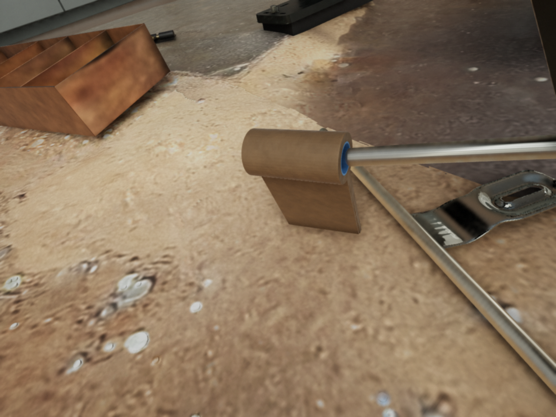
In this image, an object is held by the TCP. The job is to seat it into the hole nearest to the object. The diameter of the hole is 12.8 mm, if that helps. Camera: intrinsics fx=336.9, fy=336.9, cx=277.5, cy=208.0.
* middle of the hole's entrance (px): (345, 158)
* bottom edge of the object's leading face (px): (347, 166)
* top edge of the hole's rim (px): (347, 142)
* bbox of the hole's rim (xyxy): [341, 143, 349, 174]
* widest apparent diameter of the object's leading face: 18 px
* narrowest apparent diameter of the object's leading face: 6 px
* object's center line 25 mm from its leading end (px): (412, 154)
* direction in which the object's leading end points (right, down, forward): [-0.86, -0.03, 0.51]
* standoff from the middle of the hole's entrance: 1.6 mm
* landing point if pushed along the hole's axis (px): (343, 157)
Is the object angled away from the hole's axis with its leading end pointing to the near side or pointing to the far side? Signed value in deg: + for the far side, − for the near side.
4
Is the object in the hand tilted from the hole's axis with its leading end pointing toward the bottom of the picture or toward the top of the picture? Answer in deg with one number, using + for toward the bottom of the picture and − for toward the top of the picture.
7
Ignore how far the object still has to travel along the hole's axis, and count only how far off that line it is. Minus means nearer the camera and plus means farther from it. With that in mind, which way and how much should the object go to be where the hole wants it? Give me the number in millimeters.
+4.3 mm
